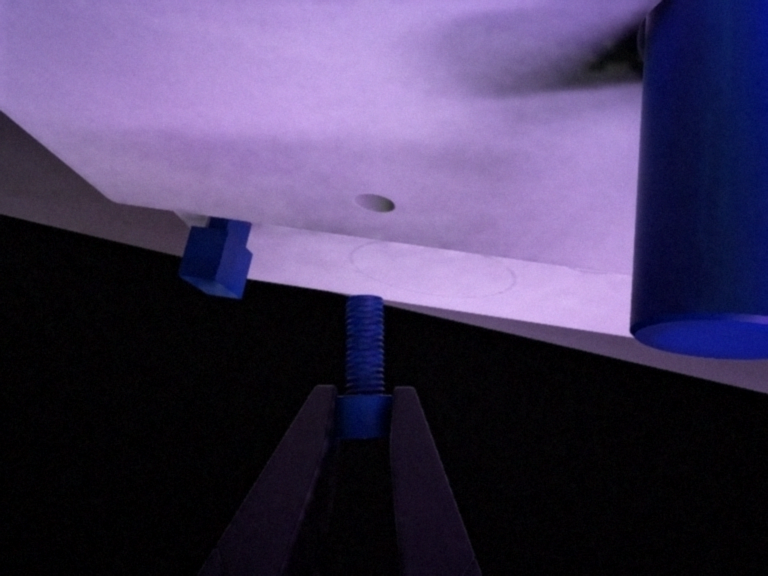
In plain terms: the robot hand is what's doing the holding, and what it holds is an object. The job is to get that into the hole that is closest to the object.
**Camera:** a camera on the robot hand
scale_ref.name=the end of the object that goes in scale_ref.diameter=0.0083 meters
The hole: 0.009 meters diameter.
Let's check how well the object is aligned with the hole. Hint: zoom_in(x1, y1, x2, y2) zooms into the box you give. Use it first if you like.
zoom_in(170, 70, 570, 470)
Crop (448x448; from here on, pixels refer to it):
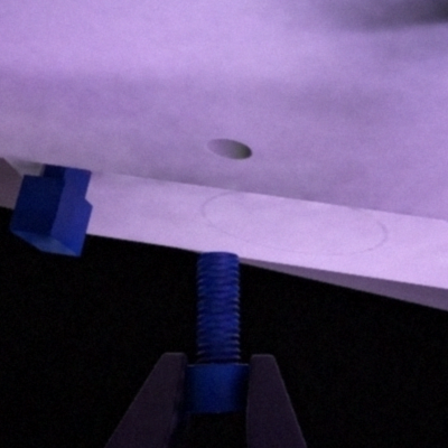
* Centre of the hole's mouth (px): [228, 150]
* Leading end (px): [218, 256]
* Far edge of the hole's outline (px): [227, 159]
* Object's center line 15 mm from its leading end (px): [219, 336]
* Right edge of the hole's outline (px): [251, 154]
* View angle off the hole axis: 66.1°
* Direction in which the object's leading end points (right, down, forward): [-0.02, -0.97, 0.26]
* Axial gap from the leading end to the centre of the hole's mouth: 22 mm
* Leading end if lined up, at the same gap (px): [208, 254]
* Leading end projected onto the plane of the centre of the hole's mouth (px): [237, 152]

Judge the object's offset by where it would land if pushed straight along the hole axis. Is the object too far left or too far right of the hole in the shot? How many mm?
Right, 2 mm

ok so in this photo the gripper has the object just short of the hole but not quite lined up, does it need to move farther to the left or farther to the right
farther to the left

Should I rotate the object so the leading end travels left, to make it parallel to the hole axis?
No

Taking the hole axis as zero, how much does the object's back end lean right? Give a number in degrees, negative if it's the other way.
11.1
